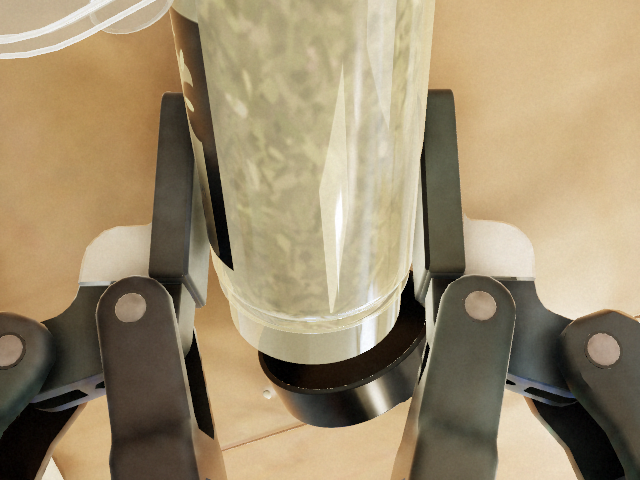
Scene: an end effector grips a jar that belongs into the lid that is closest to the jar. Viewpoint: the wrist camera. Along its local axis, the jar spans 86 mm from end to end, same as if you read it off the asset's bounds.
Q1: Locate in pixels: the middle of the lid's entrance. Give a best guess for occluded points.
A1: [342, 321]

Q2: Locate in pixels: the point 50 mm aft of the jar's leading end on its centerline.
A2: [306, 95]

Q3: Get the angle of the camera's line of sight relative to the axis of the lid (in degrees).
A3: 52 degrees

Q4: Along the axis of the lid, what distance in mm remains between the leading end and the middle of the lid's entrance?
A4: 13.8 mm

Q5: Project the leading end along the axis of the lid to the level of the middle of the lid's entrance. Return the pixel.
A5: [335, 341]

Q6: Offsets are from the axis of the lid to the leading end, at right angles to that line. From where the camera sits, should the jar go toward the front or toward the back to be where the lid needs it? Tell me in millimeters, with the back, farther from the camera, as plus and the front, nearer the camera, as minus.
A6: +5.7 mm

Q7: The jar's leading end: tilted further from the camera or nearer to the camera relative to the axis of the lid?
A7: Further

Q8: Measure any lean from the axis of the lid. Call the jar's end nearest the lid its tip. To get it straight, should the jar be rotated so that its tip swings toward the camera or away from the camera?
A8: Toward the camera

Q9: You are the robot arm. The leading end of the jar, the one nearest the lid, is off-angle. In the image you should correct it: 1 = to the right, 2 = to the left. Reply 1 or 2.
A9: 1

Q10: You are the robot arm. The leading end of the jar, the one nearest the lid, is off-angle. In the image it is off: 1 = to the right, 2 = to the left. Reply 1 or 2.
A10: 2
